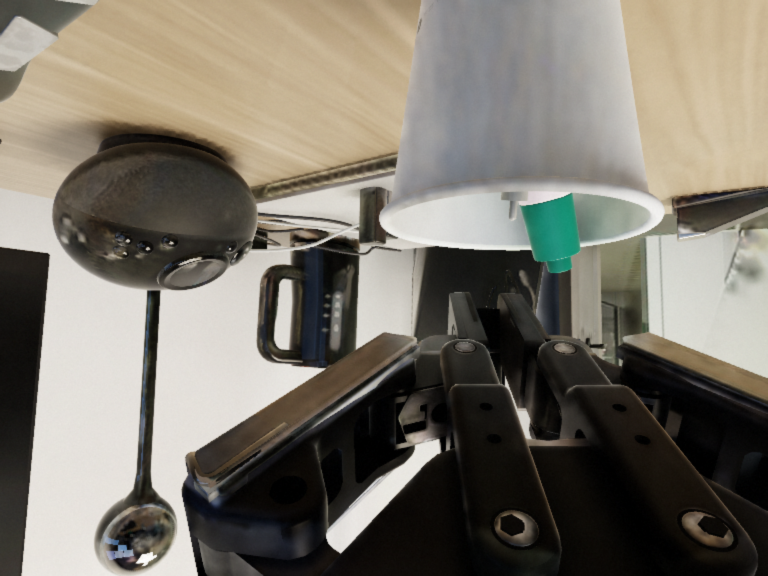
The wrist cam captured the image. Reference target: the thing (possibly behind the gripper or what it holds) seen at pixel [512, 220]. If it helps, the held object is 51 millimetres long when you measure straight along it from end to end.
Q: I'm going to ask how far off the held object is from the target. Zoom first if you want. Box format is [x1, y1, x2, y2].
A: [410, 200, 550, 340]
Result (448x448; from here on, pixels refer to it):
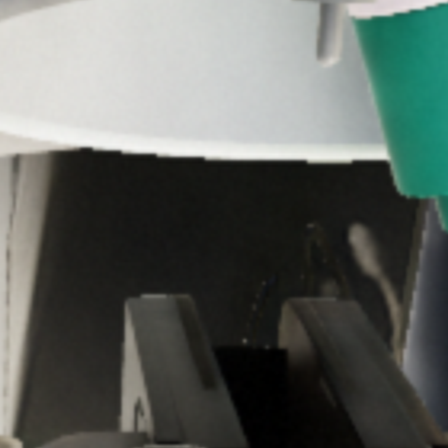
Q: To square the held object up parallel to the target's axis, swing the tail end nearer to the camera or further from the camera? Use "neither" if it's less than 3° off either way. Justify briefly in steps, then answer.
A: If it were straight, the held object would be seen about 87° from end-on
It's seen about 87° from end-on
Its tail end leans 87 - 87 = 0°
Final answer: neither
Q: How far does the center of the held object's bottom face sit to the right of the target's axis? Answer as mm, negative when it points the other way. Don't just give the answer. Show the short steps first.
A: Leading end at [233, 349], target at [328, 64]
Gap along the axis ≈ 30.8 mm
Pushed straight on, it lands at [234, 60]
Its miss has a component of 94.2 px to the left
Scale that way ≈ 9.63 px/mm
Offset = 94.2 / 9.63 = 9.8 mm
Final answer: -9.8
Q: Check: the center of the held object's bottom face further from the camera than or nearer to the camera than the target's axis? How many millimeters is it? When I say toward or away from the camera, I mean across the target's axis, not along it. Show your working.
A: Leading end at [233, 349], target at [328, 64]
Gap along the axis ≈ 30.8 mm
Pushed straight on, it lands at [234, 60]
Its miss has a component of 6.5 px nearer to the camera
Scale that way ≈ 2.1 px/mm
Offset = 6.5 / 2.1 = 3.1 mm
Final answer: Nearer, 3.1 mm
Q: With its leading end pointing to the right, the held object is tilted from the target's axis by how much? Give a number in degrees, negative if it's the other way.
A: -1
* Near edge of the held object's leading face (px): [231, 346]
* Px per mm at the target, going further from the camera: 2.1
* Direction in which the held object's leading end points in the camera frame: [0.01, -1.00, 0.10]
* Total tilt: 1°
